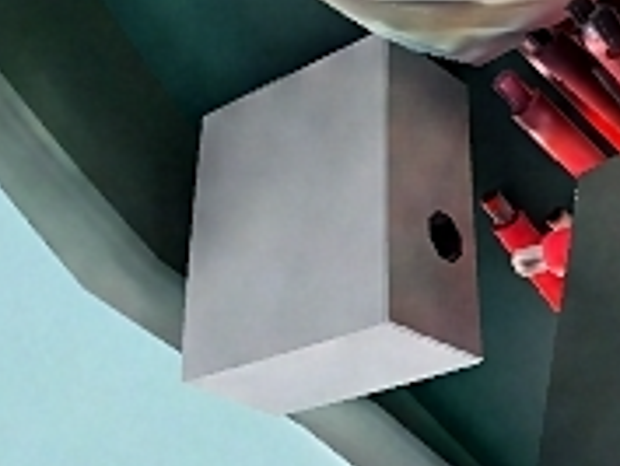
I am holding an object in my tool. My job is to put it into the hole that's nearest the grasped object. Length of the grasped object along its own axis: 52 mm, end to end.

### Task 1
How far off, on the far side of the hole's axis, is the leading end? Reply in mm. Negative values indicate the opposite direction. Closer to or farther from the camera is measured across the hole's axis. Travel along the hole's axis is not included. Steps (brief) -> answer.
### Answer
Leading end at [518, 264], hole at [445, 236]
Gap along the axis ≈ 11.3 mm
Pushed straight in, it lands at [441, 290]
Its miss has a component of 22.5 px closer to the camera
Scale that way ≈ 4.6 px/mm
Offset = 22.5 / 4.6 = 4.9 mm
So: -4.9
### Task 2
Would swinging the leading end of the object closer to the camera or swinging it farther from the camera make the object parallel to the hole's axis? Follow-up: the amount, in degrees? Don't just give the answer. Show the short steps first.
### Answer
Leading end at [518, 264]
10 mm back along its center line: [590, 244]
If it were straight, that would be at [592, 238]
The difference has a component of 3.8 px closer to the camera
At about 4.1 px/mm, that's 3.8 / 4.1 = 0.9 mm
Its rear end leans asin(0.9 / 10) = 5° that way, so its leading end points farther from the camera
So: Closer, 5°
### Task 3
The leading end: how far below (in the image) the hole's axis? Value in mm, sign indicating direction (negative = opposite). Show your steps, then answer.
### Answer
Leading end at [518, 264], hole at [445, 236]
Gap along the axis ≈ 11.3 mm
Pushed straight in, it lands at [441, 290]
Its miss has a component of 49.6 px down in the image
Scale that way ≈ 8.27 px/mm
Offset = 49.6 / 8.27 = 6.0 mm
So: 6.0
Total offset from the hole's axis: 7.7 mm
